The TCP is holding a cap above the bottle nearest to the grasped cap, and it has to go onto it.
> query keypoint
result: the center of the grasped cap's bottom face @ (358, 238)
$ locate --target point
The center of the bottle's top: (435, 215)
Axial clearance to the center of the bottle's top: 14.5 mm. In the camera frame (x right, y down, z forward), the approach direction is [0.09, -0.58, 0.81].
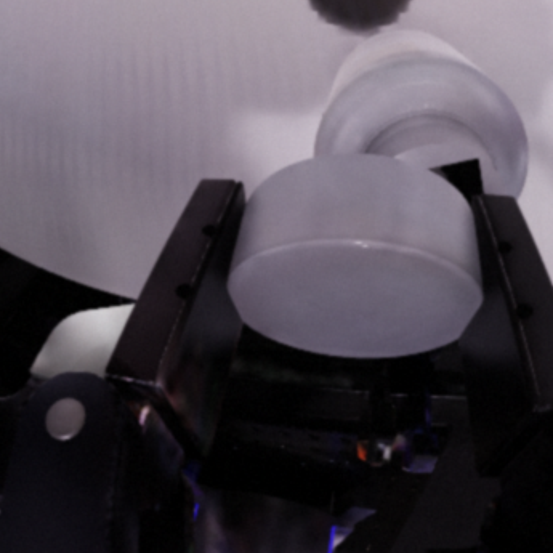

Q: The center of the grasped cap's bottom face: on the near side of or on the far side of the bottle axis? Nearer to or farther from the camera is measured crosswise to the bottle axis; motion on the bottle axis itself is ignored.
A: Near side
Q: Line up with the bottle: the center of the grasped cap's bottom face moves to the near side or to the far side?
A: Far side
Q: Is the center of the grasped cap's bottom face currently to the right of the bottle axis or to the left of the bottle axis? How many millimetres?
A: Left, 15 mm
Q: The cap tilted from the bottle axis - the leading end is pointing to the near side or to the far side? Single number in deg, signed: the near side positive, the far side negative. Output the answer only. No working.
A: +20
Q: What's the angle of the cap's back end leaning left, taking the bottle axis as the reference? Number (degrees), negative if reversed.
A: +4
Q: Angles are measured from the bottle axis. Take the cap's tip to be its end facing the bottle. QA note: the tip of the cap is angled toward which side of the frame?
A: Right
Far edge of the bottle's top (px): (437, 274)
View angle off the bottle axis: 32°
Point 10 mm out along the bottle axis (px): (442, 243)
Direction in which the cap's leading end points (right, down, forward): [0.09, -0.83, 0.55]
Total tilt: 20°
